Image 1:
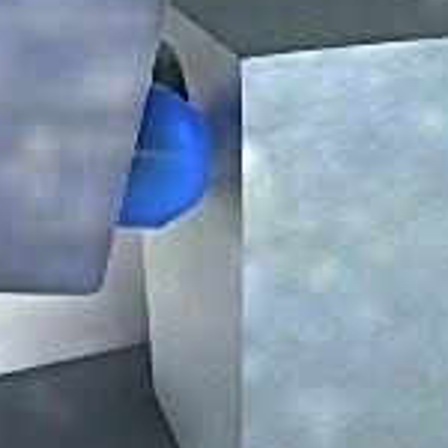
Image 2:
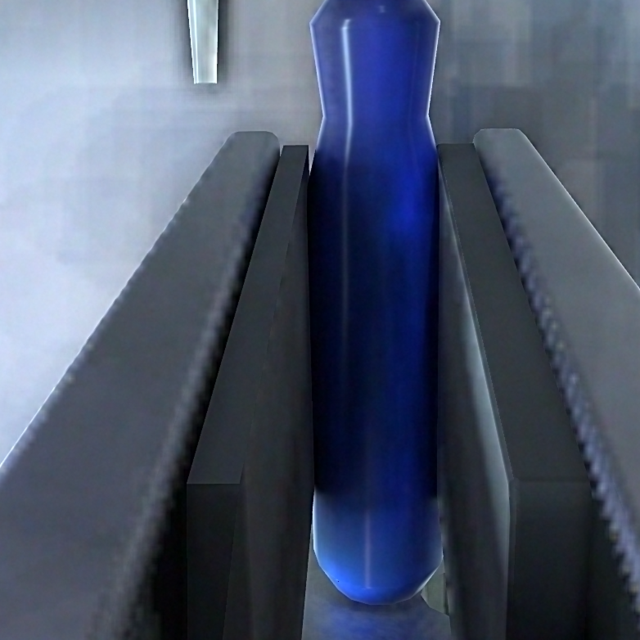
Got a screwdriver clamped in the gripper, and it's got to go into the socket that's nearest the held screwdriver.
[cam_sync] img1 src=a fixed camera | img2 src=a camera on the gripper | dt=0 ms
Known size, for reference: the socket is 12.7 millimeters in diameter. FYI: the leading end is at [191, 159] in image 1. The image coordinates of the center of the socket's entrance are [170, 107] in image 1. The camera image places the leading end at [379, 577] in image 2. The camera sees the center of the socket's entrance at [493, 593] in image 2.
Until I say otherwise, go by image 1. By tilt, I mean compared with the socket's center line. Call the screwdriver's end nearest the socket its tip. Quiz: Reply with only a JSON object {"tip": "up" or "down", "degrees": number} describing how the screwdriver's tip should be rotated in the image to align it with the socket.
{"tip": "up", "degrees": 12}
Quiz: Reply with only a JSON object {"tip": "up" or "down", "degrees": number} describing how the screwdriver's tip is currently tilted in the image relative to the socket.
{"tip": "down", "degrees": 12}
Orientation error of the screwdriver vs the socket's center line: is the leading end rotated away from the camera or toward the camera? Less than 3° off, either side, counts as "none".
away
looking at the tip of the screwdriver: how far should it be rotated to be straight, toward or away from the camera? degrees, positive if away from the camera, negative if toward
-5°
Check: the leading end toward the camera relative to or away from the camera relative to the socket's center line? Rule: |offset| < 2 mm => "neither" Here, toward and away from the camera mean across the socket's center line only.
toward
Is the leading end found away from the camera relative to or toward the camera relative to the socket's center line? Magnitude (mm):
toward, 8.7 mm
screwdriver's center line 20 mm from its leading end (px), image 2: [378, 368]
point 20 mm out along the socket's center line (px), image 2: [491, 366]
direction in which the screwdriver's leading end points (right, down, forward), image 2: [0.01, 0.95, 0.31]
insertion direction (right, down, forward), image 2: [0.02, 1.00, 0.08]
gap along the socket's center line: 1.3 mm
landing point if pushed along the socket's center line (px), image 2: [380, 592]
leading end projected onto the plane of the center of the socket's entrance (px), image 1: [207, 156]
